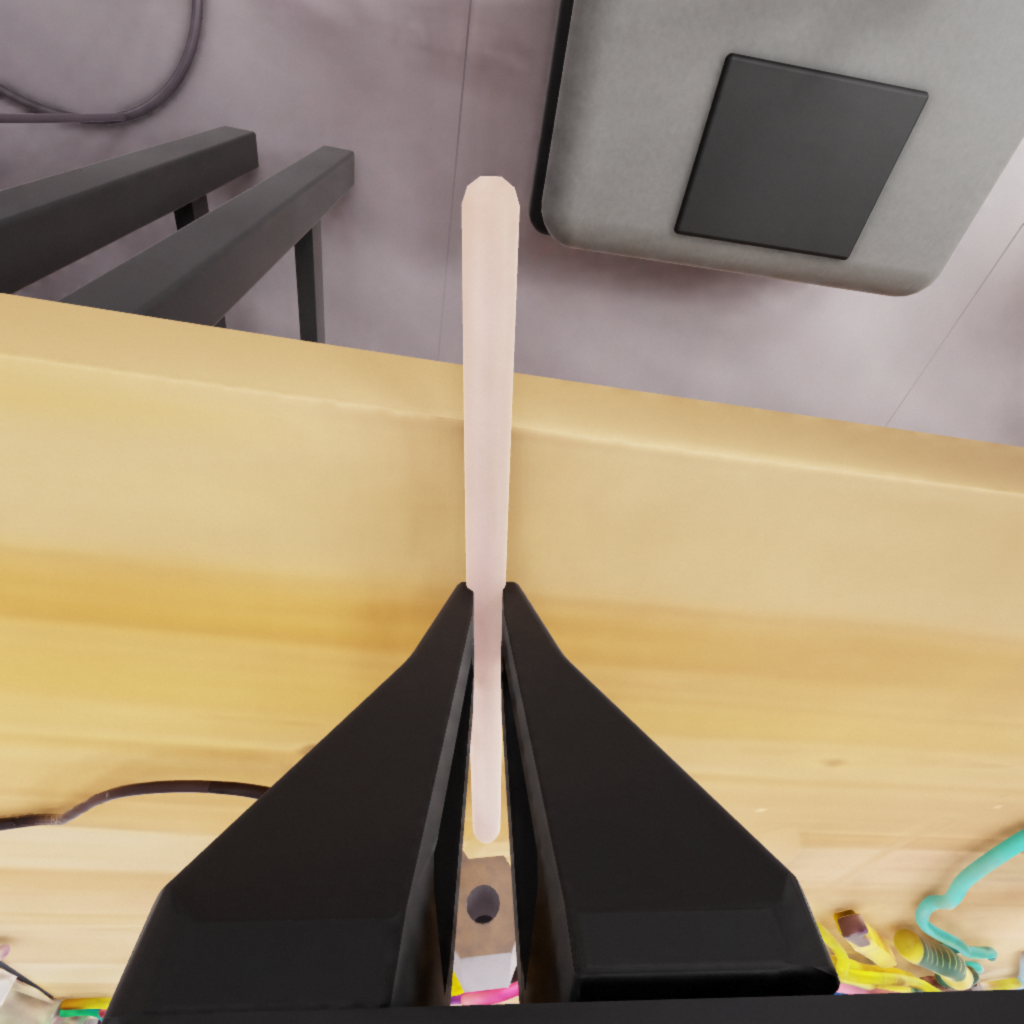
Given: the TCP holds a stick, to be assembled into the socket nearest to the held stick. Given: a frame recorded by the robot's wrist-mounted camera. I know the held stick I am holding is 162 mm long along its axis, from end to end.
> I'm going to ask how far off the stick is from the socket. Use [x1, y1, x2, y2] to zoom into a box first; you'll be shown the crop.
[410, 760, 640, 990]
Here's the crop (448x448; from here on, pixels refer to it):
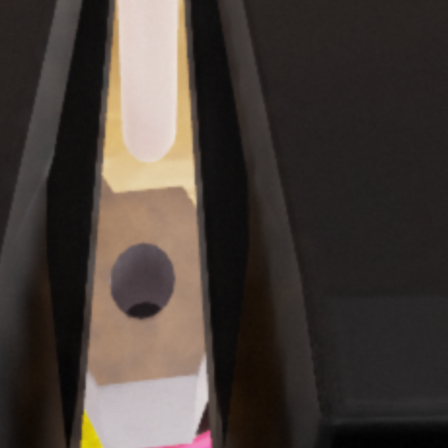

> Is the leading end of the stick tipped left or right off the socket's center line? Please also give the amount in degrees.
Left, 0.8 degrees

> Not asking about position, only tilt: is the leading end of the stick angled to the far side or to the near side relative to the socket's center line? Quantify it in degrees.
Near side, 6.6 degrees

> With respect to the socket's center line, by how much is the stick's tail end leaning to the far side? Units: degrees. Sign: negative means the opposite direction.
+6.6

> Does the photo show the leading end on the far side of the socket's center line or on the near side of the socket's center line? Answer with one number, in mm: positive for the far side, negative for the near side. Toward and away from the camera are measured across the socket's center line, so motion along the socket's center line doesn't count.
+13.2

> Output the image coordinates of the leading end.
[149, 144]

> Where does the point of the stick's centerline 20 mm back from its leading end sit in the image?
[149, 68]

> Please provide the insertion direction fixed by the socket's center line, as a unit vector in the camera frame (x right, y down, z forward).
[-0.02, 0.77, 0.64]

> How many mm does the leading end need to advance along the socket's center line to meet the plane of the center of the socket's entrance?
13.5 mm

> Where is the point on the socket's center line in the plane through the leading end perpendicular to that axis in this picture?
[141, 248]

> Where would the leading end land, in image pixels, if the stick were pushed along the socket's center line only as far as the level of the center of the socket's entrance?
[149, 179]

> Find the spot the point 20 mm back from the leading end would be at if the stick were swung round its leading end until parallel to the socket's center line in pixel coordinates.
[148, 85]
